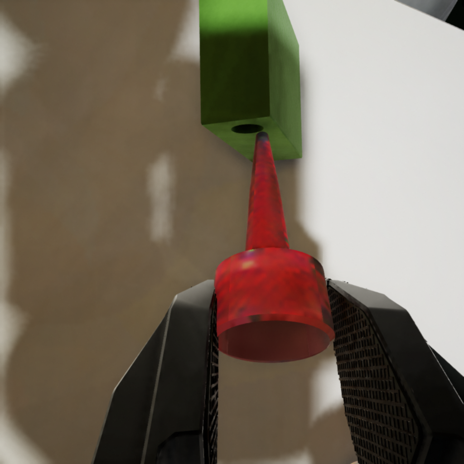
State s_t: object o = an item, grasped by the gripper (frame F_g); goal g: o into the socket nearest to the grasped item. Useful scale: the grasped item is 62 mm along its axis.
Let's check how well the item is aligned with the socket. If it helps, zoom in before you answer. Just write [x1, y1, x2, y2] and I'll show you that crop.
[160, 80, 320, 240]
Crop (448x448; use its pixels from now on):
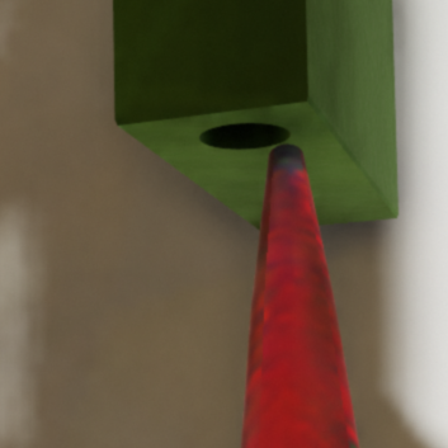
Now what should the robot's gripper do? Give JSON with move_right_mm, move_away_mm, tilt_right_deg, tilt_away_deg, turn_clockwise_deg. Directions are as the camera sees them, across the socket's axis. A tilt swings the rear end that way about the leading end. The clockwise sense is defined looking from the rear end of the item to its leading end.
{"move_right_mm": -4.2, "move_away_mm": 2.1, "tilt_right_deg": -1, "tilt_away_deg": 30, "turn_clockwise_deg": 0}
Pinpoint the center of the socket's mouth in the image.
(244, 136)
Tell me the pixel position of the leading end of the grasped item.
(285, 156)
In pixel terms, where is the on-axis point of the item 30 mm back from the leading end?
(298, 395)
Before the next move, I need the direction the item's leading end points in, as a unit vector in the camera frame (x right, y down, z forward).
[0.00, -0.84, 0.54]
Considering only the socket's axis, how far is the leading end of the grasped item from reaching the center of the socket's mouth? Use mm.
2.8 mm
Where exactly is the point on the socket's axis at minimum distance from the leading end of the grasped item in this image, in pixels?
(245, 163)
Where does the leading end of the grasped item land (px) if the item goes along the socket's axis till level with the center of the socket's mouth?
(285, 129)
